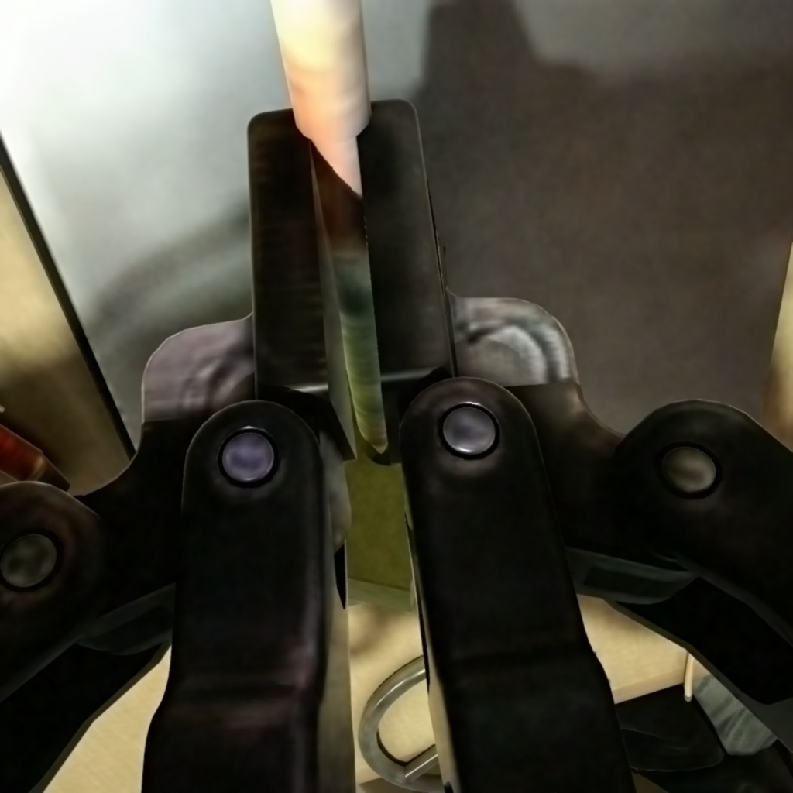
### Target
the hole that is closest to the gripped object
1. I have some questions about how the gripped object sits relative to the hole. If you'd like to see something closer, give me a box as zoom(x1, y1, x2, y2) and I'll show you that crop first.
zoom(280, 370, 430, 520)
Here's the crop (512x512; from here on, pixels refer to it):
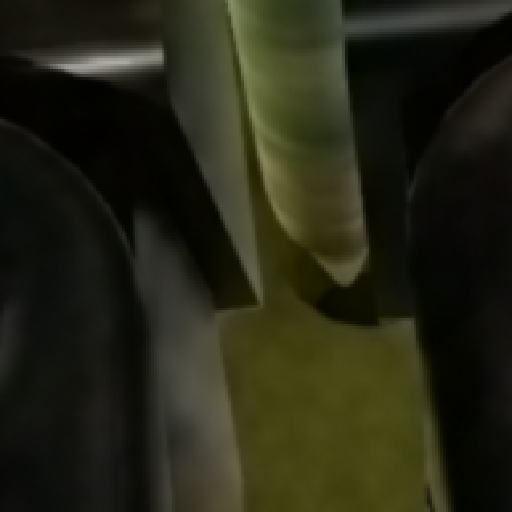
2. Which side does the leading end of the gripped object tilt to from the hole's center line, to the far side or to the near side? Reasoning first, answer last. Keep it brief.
If it were straight, the gripped object would be seen about 17° from end-on
It's seen about 20° from end-on
Its tail end leans 20 - 17 = 3° to the far side, so its leading end points to the near side
Answer: Near side
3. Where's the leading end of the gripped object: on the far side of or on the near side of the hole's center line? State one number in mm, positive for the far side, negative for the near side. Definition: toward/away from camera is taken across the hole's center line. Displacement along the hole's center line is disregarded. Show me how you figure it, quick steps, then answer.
Leading end at (345, 276), hole at (370, 231)
Gap along the axis ≈ 0.1 mm
Pushed straight in, it lands at (345, 276)
Its miss has a component of 41.7 px to the near side
Scale that way ≈ 13.94 px/mm
Offset = 41.7 / 13.94 = 3.0 mm
Answer: -3.0
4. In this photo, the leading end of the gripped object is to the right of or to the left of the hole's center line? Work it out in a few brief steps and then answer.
Leading end at (345, 276), hole at (370, 231)
Gap along the axis ≈ 0.1 mm
Pushed straight in, it lands at (345, 276)
Its miss has a component of 31.2 px left
Scale that way ≈ 14.6 px/mm
Offset = 31.2 / 14.6 = 2.1 mm
Answer: Left
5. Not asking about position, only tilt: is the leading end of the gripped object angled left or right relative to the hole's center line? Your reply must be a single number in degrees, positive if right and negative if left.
0
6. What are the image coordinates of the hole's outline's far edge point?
(359, 138)
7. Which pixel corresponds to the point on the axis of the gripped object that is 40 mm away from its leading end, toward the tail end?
(310, 30)
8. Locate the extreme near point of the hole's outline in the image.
(382, 326)
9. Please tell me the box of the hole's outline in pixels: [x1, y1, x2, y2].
[271, 137, 470, 327]
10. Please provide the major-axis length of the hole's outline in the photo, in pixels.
199 px
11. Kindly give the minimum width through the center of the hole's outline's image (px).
185 px
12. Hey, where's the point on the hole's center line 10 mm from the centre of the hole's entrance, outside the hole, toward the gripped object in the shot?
(365, 184)
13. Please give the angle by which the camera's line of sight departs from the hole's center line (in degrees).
18 degrees
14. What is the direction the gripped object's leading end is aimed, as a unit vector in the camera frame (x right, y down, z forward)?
[0.03, 0.40, 0.92]
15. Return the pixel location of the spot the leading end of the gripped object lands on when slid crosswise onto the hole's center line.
(370, 231)
